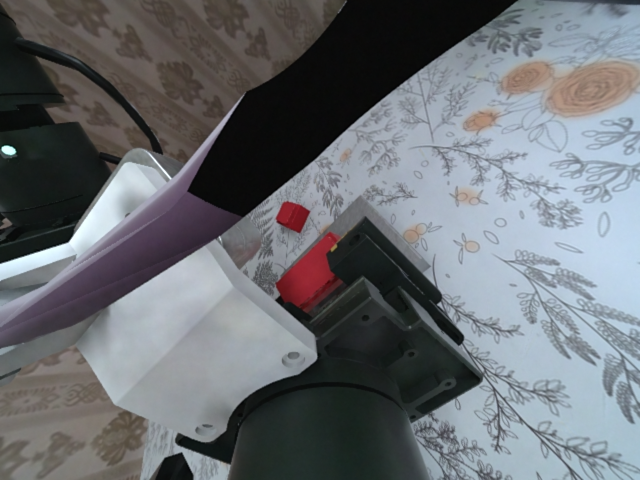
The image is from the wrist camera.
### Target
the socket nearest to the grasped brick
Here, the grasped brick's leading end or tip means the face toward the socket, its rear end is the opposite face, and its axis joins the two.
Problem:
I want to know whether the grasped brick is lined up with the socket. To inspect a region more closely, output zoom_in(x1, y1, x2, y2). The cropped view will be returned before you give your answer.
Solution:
zoom_in(250, 210, 380, 340)
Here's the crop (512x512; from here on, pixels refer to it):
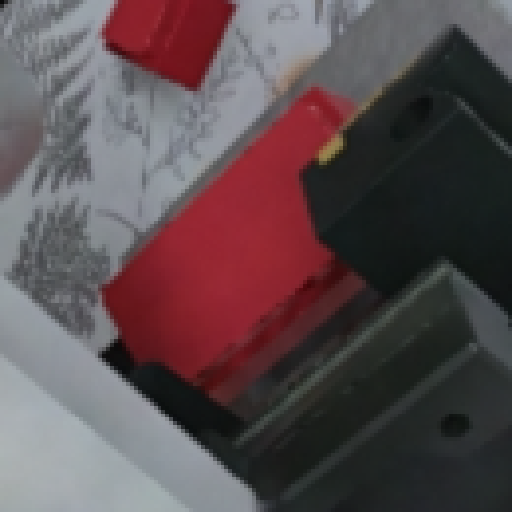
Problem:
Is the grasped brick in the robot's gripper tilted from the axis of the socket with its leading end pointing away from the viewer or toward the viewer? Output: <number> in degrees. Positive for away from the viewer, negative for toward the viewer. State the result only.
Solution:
16
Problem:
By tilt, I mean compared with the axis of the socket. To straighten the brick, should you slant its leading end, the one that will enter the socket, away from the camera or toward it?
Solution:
toward
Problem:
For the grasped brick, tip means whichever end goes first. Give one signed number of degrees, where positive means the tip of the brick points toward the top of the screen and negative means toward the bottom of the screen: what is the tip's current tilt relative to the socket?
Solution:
8
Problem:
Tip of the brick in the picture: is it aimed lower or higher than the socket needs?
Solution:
higher
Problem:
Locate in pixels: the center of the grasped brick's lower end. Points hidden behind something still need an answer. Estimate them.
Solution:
[286, 254]
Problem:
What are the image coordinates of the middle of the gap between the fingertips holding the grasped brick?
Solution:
[259, 246]
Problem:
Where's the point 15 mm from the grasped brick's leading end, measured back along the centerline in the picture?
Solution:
[253, 254]
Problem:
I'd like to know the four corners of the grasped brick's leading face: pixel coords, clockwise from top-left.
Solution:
[149, 287], [350, 98], [447, 215], [223, 407]
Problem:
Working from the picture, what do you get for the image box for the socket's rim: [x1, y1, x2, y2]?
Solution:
[204, 110, 470, 406]
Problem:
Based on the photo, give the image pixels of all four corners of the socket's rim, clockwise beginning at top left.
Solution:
[204, 288], [392, 110], [470, 218], [253, 406]
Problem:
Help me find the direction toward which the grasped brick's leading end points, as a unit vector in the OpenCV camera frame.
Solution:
[0.44, 0.14, 0.89]
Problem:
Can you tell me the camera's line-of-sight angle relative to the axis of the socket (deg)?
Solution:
38°
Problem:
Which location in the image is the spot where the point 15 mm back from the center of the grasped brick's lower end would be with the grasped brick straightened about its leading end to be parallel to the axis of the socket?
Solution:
[240, 238]
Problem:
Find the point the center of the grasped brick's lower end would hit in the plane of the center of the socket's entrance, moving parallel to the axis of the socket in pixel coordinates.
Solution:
[322, 266]
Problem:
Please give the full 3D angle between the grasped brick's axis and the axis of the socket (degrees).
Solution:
18°
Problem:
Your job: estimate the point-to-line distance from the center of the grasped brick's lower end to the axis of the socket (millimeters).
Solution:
1.9 mm
